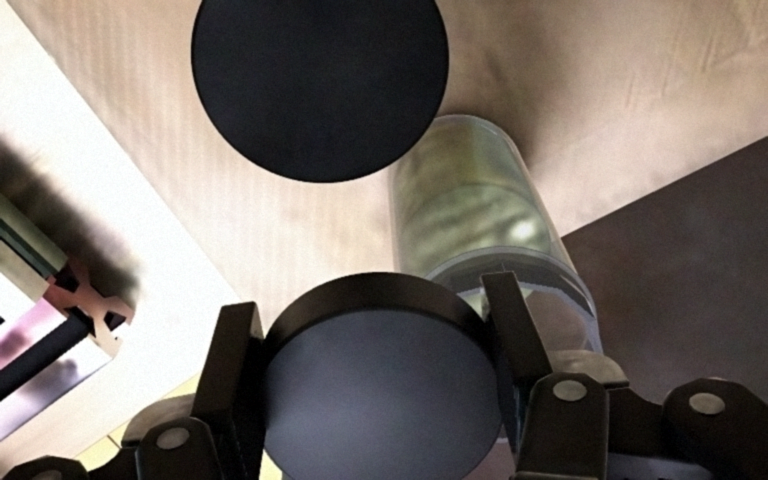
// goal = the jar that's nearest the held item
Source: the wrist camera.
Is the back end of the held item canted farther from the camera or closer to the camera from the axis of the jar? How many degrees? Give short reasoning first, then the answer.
Leading end at [378, 374]
10 mm back along its center line: [379, 405]
If it were straight, that would be at [379, 405]
The difference has a component of 0.1 px farther from the camera
At about 3.97 px/mm, that's 0.1 / 3.97 = 0.0 mm
Its back end leans asin(0.0 / 10) = 0° that way
Answer: 0 deg
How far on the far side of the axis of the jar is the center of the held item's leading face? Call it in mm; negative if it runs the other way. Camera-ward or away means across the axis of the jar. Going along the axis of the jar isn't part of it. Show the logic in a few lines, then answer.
Leading end at [378, 374], jar at [504, 365]
Gap along the axis ≈ 6.6 mm
Pushed straight on, it lands at [377, 356]
Its miss has a component of 28.0 px closer to the camera
Scale that way ≈ 3.7 px/mm
Offset = 28.0 / 3.7 = 7.6 mm
Answer: -7.6
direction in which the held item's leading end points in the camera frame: [-0.04, -0.46, 0.88]
